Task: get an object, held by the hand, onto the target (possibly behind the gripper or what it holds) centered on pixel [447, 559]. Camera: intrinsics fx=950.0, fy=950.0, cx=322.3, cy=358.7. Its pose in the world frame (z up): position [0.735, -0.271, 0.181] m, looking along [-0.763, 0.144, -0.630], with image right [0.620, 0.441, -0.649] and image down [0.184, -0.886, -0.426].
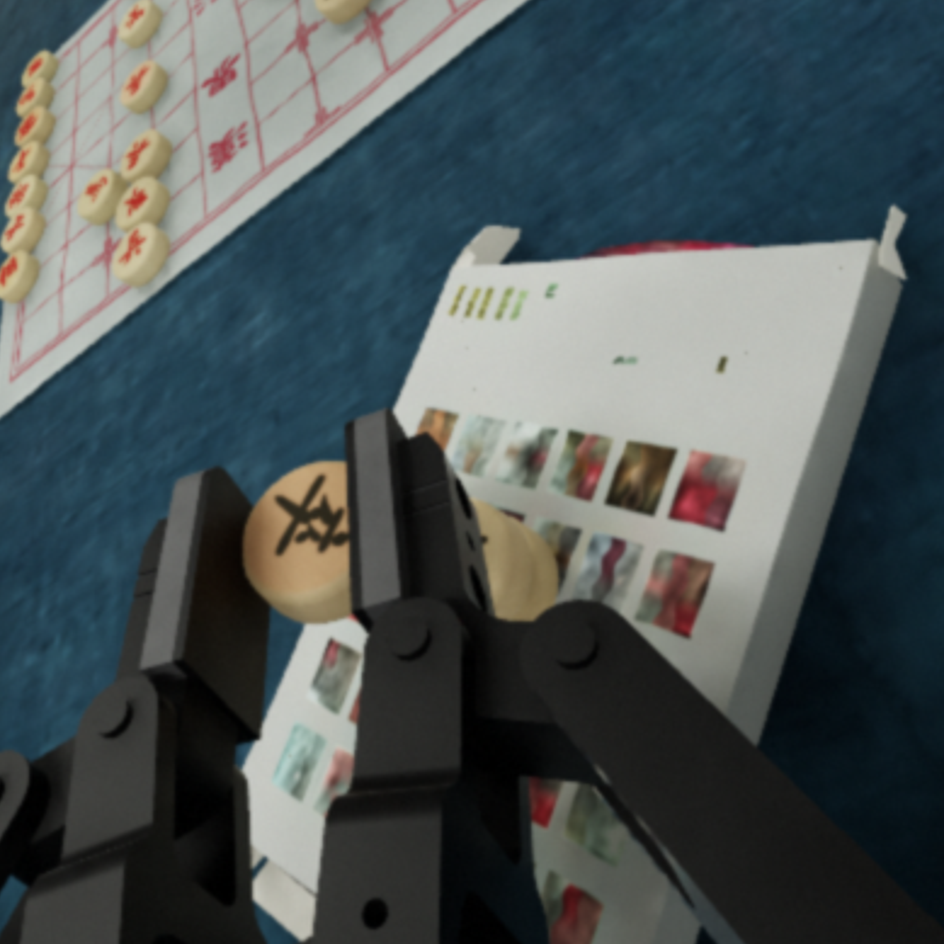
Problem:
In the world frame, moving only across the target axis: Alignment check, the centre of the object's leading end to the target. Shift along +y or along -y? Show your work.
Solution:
Move toward the bottom of the picture ≈ -7.8 mm, along [0.01, -1.00, 0.00]
Move to the far side ≈ 2.0 mm, along [-1.00, -0.01, 0.00]
y: -7.8 × -1.0 + 2.0 × -0.01 = 7.8 mm
Answer: +y
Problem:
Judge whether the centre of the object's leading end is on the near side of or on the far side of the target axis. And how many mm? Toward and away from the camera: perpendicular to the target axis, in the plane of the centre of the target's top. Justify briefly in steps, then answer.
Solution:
Leading end at (334, 554), target at (447, 559)
Gap along the axis ≈ 29.5 mm
Pushed straight on, it lands at (438, 602)
Its miss has a component of 8.7 px to the near side
Scale that way ≈ 4.36 px/mm
Offset = 8.7 / 4.36 = 2.0 mm
Answer: near side, 2.0 mm
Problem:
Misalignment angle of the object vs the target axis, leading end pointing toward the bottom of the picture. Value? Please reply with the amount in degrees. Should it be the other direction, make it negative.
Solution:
16
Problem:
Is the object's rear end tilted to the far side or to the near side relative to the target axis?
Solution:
near side
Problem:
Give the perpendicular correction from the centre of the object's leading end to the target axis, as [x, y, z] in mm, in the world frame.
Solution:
[-2.1, 7.8, 0.0]
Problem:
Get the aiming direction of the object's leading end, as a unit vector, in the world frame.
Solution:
[-0.12, -0.27, -0.96]
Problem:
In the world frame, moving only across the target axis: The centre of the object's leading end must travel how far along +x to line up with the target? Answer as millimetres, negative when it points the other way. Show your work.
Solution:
Move toward the bottom of the picture ≈ -7.8 mm, along [0.01, -1.00, 0.00]
Move to the far side ≈ 2.0 mm, along [-1.00, -0.01, 0.00]
x: -7.8 × 0.01 + 2.0 × -1.0 = -2.1 mm
Answer: -2.1
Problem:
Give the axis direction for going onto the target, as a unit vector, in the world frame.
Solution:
[0.00, 0.00, -1.00]
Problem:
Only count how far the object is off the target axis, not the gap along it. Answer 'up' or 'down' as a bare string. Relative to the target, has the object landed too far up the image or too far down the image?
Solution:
down
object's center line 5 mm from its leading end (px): (321, 539)
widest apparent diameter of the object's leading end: 157 px
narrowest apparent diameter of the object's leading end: 121 px
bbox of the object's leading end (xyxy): [266, 488, 407, 627]
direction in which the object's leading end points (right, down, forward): [0.43, 0.62, 0.66]
